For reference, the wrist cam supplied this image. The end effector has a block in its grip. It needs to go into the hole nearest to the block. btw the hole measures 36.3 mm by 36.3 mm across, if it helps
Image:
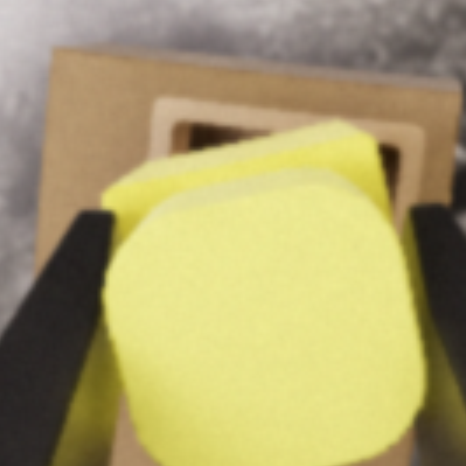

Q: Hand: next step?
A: Tilt the block's back end 10.2 degrees to the left and 4.3 degrees toward the bottom of the picture, pivoting on its leading end. Twist it 18.6 degrees clockwise, as seen from its back end. Shift the block 2 mm toward the bottom of the picture. Then push it straight in.
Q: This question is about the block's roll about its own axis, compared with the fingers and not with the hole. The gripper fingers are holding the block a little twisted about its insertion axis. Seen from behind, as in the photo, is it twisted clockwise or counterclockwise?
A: Counterclockwise
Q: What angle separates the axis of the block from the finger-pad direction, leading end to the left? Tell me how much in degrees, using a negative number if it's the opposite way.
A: -0.7
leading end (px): (265, 243)
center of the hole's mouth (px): (273, 245)
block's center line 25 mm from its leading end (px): (265, 275)
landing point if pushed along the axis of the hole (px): (272, 233)
